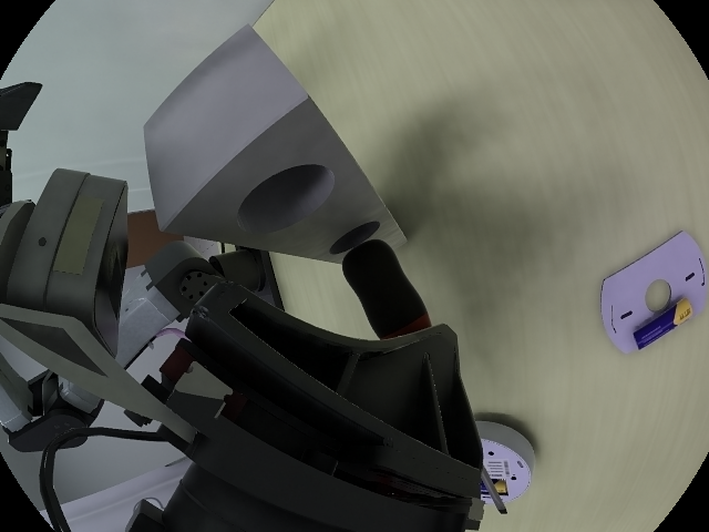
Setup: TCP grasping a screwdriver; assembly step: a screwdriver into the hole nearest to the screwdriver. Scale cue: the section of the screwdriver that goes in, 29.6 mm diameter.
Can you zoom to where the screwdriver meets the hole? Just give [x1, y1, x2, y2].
[270, 210, 440, 380]
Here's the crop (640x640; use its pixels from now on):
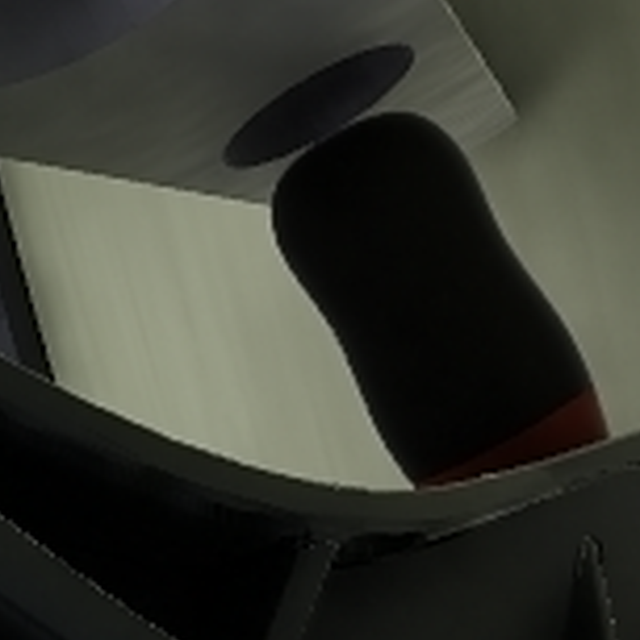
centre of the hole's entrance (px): (320, 108)
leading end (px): (336, 140)
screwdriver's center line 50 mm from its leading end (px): (509, 446)
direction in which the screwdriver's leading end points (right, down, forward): [-0.48, -0.86, 0.19]
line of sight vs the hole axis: 74°
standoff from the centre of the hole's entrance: 3 mm
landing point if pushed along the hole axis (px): (326, 123)
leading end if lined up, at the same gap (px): (331, 127)
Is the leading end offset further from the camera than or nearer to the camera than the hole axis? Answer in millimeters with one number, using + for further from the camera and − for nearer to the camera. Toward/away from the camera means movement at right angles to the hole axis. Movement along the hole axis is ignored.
8
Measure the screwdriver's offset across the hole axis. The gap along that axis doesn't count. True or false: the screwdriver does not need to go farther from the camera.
True
